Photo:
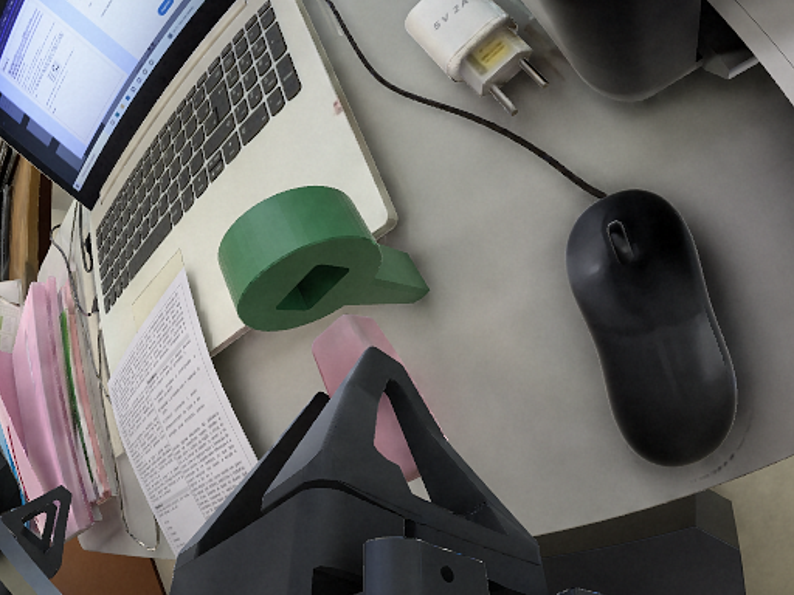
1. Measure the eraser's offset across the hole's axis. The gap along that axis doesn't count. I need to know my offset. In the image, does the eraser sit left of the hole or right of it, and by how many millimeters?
Right of it, 2 mm
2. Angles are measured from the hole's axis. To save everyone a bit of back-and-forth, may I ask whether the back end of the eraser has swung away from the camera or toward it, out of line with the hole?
Toward
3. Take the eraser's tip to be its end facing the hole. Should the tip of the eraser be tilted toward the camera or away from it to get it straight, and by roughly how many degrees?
Toward the camera, 4.5°
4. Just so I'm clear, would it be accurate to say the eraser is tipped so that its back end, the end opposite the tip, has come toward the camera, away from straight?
Yes
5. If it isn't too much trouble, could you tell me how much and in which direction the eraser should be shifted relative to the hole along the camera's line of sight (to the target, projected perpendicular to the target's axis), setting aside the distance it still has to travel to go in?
6 mm toward the camera
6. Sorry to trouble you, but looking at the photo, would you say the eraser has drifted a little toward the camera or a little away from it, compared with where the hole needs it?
away
